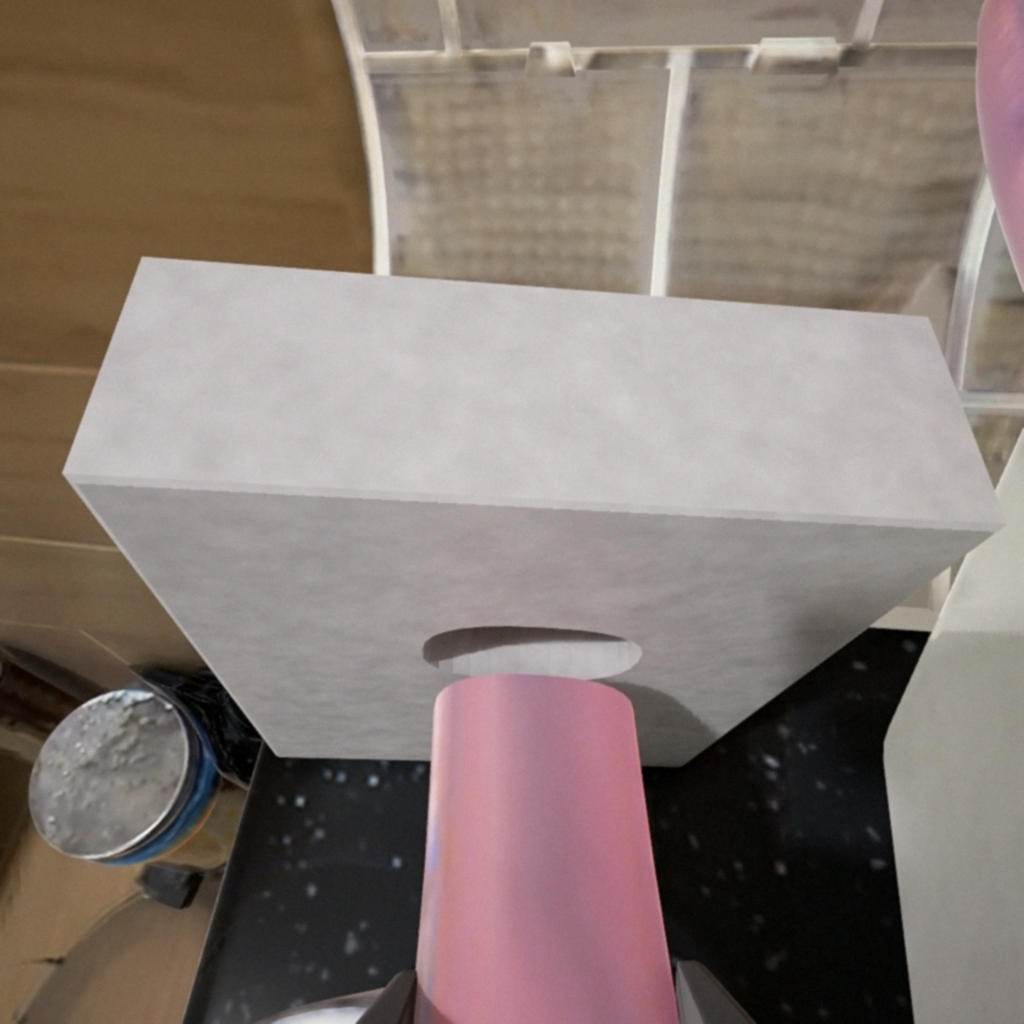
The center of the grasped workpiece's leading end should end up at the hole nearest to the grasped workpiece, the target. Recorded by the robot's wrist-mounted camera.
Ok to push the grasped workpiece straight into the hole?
Not yet. Tilt the grasped workpiece's rear end 17.3° to the far side, pivoting on its leading end. Then push it straight in.

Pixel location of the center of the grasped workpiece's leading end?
(533, 713)

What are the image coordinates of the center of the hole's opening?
(531, 656)

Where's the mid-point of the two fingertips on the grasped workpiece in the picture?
(548, 1007)

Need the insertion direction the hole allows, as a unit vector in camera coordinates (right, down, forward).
[0.00, -0.86, 0.51]

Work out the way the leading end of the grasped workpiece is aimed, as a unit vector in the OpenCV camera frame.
[-0.01, -0.67, 0.74]

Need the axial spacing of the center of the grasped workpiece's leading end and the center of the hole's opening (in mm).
10.3

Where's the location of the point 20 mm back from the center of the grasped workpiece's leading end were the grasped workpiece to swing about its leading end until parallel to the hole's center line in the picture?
(534, 837)

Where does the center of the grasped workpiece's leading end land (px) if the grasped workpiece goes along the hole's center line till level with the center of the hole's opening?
(532, 656)
